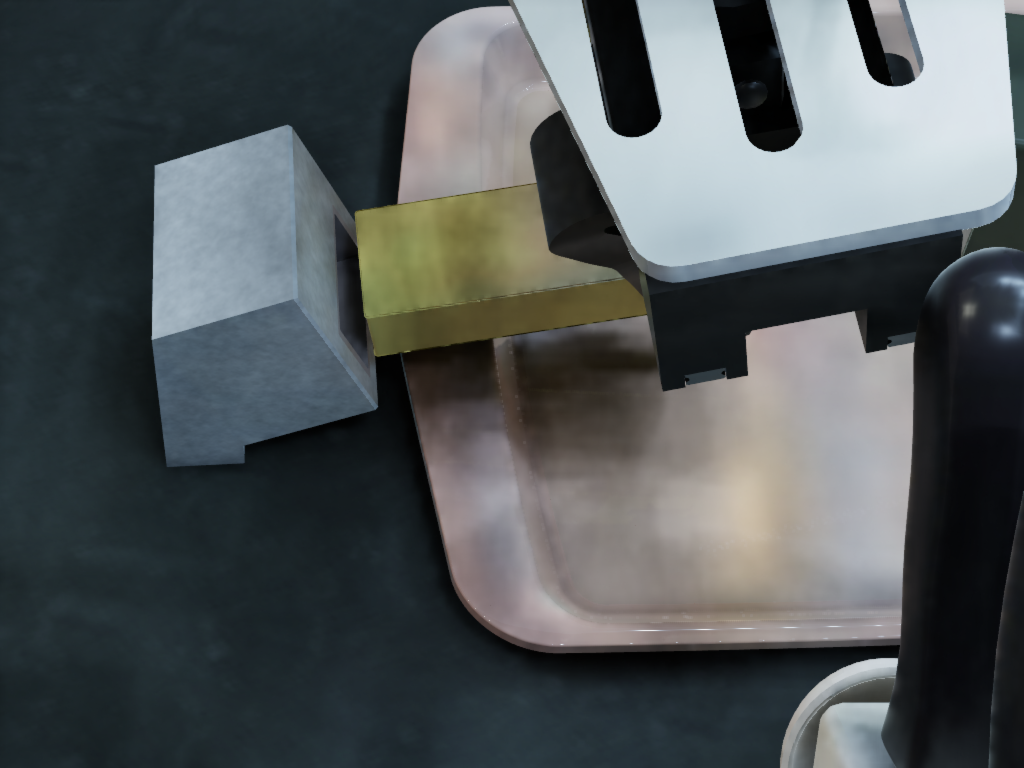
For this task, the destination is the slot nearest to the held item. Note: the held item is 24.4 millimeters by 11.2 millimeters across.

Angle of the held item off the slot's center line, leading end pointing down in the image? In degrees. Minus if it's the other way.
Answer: -7.2

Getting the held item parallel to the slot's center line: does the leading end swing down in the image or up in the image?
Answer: down

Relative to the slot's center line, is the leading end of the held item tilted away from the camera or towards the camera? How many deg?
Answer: towards, 11.6°

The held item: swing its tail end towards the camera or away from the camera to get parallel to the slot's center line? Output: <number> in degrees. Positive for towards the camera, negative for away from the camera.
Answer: 11.6

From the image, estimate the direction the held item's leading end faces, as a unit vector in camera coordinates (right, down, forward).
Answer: [-0.99, 0.15, 0.01]

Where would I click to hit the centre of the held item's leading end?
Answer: (364, 283)

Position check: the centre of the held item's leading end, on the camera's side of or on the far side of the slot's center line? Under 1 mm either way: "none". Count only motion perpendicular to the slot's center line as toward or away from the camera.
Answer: camera's side

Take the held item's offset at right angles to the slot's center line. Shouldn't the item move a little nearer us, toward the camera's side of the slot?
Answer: No

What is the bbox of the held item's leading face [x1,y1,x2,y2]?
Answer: [354, 209, 374, 358]

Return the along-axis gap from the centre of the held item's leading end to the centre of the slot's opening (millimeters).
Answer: 3 mm

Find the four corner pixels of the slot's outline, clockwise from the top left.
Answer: (334, 212), (361, 253), (368, 369), (340, 329)

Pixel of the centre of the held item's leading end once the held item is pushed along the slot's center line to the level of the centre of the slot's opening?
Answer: (346, 288)

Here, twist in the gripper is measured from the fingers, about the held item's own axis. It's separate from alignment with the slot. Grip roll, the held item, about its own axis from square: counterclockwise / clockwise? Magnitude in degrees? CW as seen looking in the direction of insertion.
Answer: clockwise, 6.7°

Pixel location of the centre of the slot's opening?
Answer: (351, 290)

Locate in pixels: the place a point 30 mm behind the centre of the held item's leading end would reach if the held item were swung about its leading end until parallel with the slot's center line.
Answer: (527, 236)
